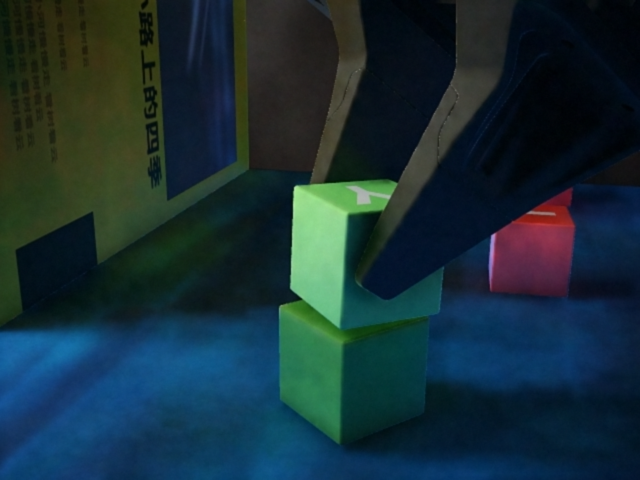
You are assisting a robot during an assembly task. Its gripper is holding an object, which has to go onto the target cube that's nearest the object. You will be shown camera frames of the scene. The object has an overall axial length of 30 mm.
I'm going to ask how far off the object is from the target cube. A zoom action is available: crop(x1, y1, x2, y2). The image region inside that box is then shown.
crop(230, 100, 530, 400)
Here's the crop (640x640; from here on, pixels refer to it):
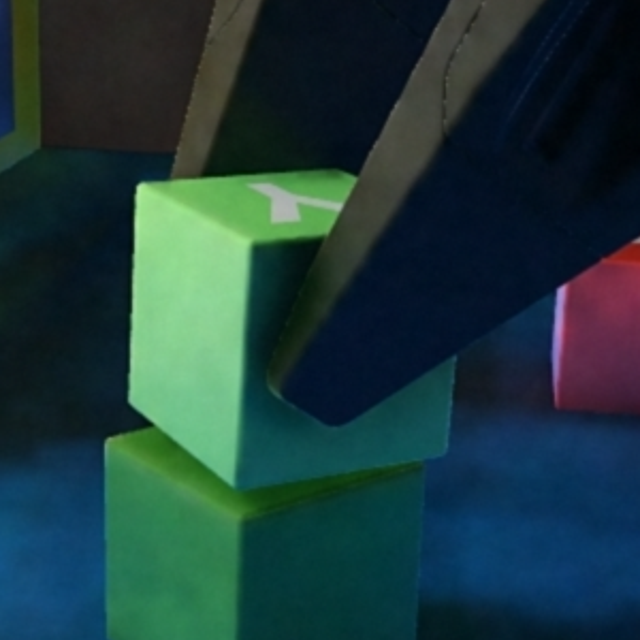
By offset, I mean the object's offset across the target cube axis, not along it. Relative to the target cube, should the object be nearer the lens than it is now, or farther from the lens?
Farther
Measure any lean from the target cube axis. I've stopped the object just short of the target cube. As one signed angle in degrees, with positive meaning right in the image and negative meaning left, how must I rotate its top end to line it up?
-2°
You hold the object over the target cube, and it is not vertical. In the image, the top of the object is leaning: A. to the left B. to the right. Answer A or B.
B
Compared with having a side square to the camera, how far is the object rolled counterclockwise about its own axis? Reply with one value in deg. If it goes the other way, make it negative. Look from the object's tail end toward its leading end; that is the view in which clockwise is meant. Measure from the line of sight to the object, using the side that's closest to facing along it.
31
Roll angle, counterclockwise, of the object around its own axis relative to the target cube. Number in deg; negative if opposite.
-9
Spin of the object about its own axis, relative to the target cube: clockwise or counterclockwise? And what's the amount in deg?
9 degrees clockwise
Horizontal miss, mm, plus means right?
2 mm
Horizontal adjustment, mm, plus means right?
-2 mm
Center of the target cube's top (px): (263, 448)
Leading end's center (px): (283, 430)
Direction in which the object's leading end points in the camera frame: [-0.04, 0.95, 0.30]
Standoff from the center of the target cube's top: 3 mm
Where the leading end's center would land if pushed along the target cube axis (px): (282, 455)
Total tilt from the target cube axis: 2 degrees
